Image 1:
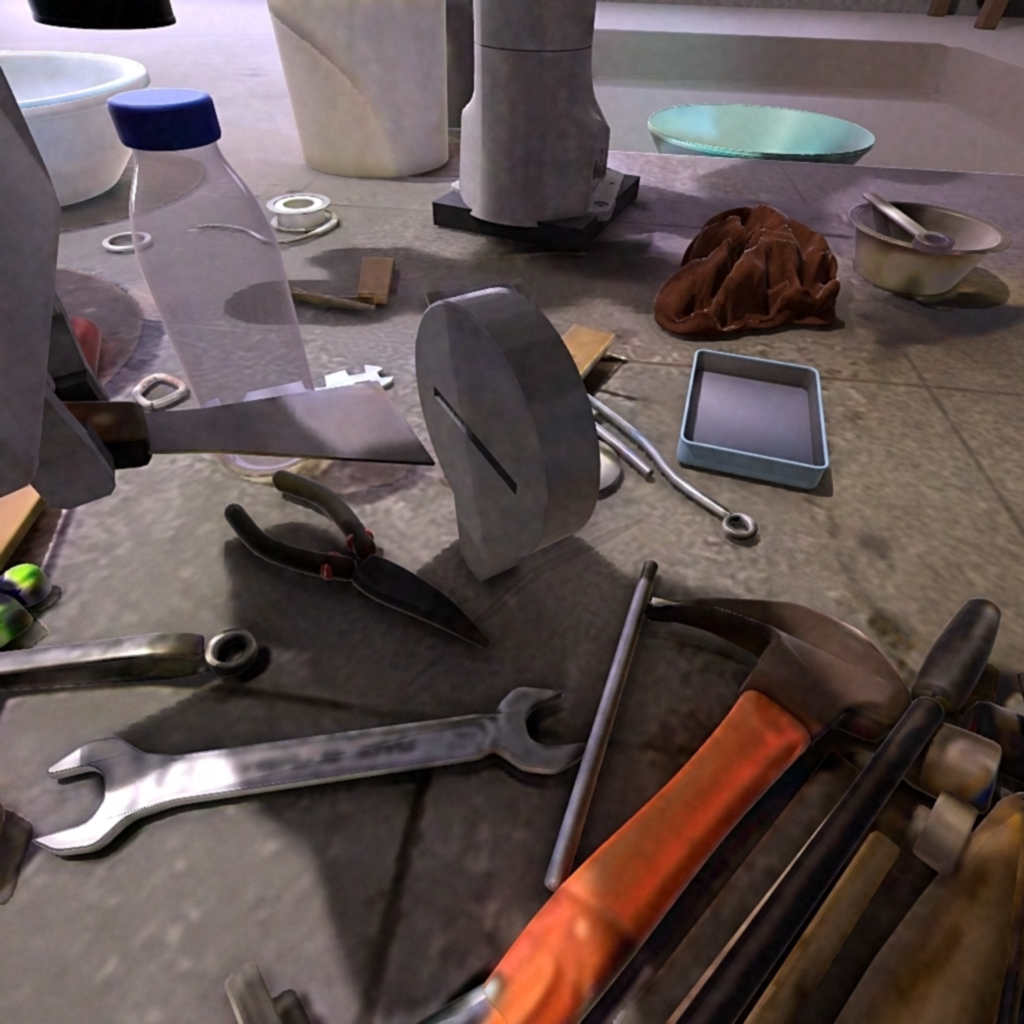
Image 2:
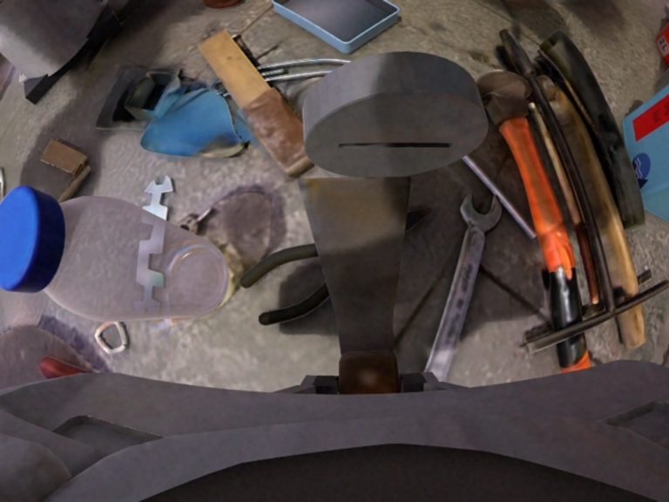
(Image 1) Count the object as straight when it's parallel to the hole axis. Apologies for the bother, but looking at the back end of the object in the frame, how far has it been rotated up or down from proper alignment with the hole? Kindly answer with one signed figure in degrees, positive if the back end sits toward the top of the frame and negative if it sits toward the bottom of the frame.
+13°
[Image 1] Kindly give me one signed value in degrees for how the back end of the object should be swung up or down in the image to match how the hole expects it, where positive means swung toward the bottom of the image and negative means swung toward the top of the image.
+13°
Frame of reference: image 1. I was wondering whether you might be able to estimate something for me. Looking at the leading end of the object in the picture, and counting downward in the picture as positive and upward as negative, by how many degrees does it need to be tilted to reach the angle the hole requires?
-13°
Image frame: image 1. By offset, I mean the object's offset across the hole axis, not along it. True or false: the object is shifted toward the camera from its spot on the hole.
False
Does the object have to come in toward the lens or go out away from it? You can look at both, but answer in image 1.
in
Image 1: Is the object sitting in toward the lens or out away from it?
out
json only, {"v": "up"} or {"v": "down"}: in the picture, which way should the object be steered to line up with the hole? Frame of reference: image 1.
{"v": "down"}
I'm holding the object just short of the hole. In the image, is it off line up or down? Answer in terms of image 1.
up
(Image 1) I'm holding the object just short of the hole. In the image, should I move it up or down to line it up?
down
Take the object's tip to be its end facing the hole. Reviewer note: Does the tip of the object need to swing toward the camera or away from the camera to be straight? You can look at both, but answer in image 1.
The tip needs to swing 8° toward the camera.
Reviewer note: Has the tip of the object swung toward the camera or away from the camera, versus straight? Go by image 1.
The tip has swung 8° away from the camera.
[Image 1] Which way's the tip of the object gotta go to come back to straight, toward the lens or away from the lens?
Toward
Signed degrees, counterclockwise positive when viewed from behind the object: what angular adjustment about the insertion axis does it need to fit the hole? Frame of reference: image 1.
-3
